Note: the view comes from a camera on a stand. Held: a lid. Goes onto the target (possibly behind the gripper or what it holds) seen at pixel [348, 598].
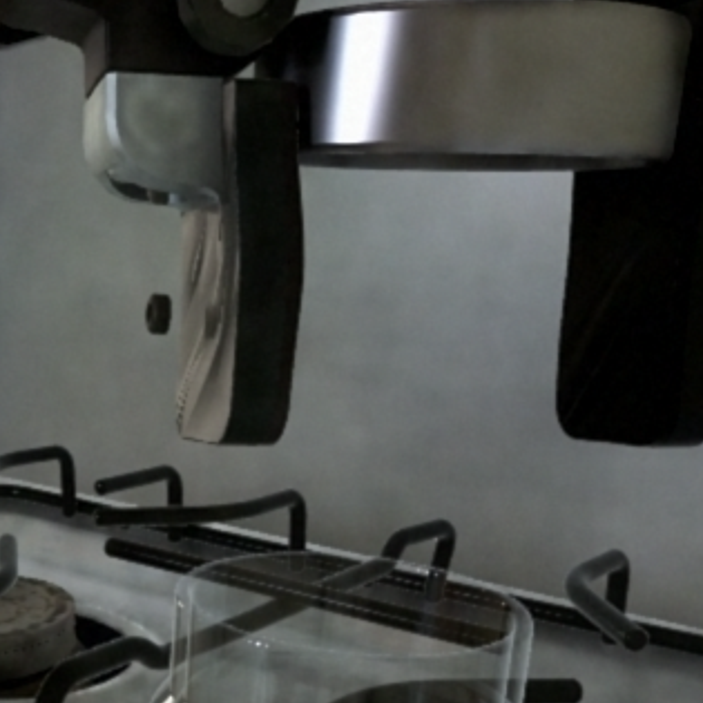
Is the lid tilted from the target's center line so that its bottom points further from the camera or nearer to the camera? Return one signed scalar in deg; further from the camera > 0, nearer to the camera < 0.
-1
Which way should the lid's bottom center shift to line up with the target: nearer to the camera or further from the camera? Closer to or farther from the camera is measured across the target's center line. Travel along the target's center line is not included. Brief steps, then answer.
Bottom at [448, 163], target at [348, 598]
Gap along the axis ≈ 47.2 mm
Pushed straight on, it lands at [403, 564]
Its miss has a component of 39.4 px further from the camera
Scale that way ≈ 2.37 px/mm
Offset = 39.4 / 2.37 = 16.6 mm
=> nearer
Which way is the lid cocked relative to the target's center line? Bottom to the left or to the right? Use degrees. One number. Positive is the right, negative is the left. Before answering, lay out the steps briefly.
Bottom at [448, 163]
10 mm back along its center line: [459, 68]
If it were straight, that would be at [459, 67]
The difference has a component of 0.2 px to the right
At about 9.56 px/mm, that's 0.2 / 9.56 = 0.0 mm
Its top leans asin(0.0 / 10) = 0° that way
=> 0
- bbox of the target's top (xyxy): [173, 550, 532, 660]
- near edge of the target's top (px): [338, 656]
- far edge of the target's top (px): [356, 553]
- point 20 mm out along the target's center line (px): [366, 422]
